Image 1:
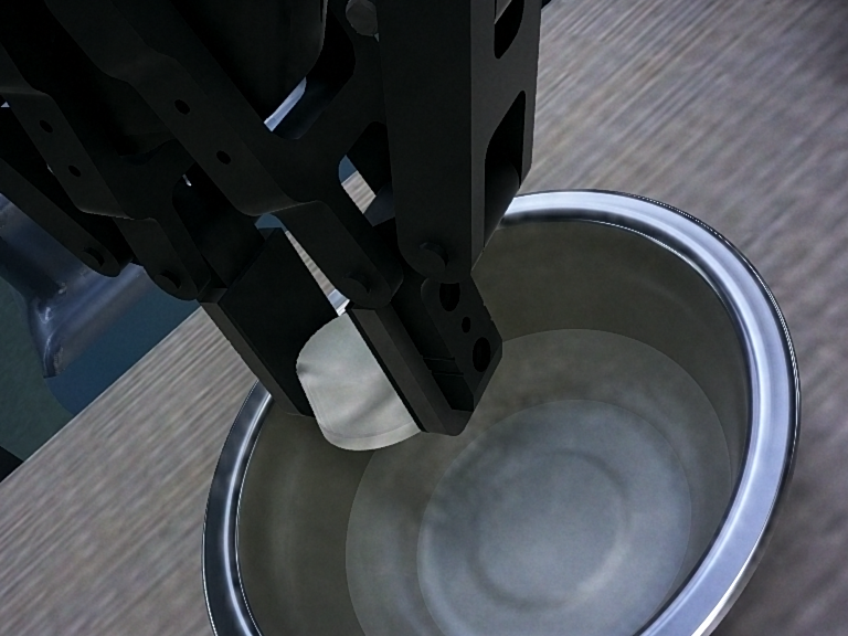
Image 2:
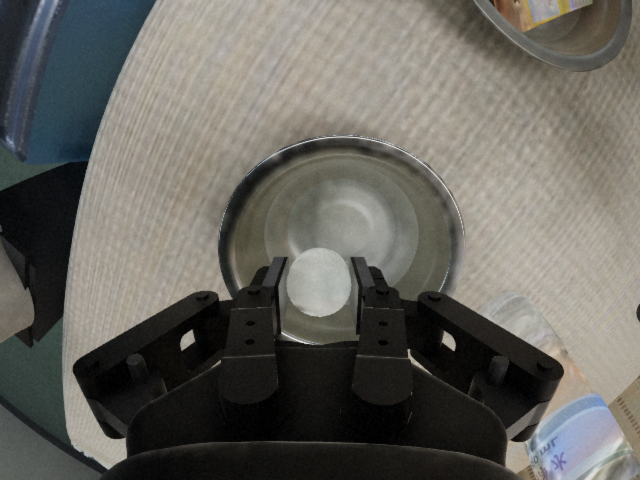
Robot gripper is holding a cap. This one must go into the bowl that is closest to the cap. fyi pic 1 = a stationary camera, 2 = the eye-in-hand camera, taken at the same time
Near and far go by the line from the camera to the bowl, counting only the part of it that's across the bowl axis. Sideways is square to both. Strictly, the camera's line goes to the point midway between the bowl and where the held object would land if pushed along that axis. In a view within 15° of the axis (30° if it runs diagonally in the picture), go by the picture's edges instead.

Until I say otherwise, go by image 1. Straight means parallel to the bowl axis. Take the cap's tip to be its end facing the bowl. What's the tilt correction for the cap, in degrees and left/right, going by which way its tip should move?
16° right
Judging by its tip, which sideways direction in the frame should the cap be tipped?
Right
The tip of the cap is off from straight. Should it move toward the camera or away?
away
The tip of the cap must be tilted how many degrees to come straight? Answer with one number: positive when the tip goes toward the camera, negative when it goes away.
-9°
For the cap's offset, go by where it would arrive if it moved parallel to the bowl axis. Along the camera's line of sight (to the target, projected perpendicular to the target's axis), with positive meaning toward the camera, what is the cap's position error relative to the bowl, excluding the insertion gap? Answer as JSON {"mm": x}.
{"mm": -9.6}
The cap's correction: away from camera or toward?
Toward the camera.
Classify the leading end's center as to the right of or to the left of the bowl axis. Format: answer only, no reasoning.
Left
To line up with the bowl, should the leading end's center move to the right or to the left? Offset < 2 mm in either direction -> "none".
Right
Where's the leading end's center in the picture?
(388, 401)
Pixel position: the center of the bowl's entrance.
(459, 427)
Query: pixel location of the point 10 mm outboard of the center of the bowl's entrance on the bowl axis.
(437, 401)
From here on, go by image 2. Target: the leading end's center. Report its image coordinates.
(319, 278)
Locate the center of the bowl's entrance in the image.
(342, 266)
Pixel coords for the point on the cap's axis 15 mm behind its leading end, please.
(318, 285)
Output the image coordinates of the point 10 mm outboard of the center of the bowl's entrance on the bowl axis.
(343, 276)
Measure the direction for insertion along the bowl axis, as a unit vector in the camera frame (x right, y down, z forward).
[0.04, -0.42, 0.91]
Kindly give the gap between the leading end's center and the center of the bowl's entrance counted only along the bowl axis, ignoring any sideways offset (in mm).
10.4 mm
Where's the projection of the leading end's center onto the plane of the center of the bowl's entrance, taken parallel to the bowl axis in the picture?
(319, 268)
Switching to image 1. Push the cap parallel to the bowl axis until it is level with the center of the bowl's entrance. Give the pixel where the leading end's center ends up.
(412, 426)
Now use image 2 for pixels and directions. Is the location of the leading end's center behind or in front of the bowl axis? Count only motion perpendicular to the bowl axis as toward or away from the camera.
Behind
